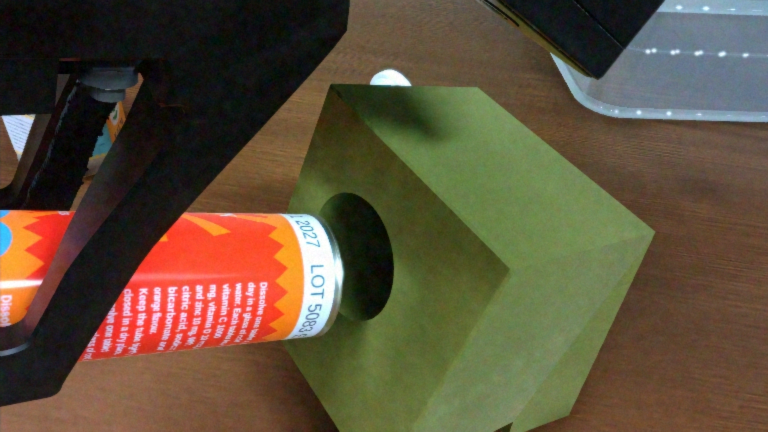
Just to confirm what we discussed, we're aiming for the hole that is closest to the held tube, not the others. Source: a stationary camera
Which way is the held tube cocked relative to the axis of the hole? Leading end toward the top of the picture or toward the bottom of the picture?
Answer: down
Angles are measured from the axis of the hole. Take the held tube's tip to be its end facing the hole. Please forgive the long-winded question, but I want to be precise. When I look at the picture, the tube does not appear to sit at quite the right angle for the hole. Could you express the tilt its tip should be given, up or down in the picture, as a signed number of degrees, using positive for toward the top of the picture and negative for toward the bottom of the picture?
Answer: +8°
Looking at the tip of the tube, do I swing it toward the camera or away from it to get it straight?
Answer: Away
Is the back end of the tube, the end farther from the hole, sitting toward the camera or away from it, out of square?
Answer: Away from it
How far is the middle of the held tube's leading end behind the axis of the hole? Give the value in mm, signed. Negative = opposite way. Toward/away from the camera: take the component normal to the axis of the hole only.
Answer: 8.1
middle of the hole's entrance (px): x=350, y=257
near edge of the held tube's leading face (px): x=343, y=268
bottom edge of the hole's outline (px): x=363, y=321
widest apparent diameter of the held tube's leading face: 124 px
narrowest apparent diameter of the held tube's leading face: 59 px
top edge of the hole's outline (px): x=337, y=193
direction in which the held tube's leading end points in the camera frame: [0.82, 0.01, 0.57]
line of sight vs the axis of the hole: 53°
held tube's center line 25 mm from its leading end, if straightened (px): x=210, y=295
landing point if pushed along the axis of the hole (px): x=331, y=270
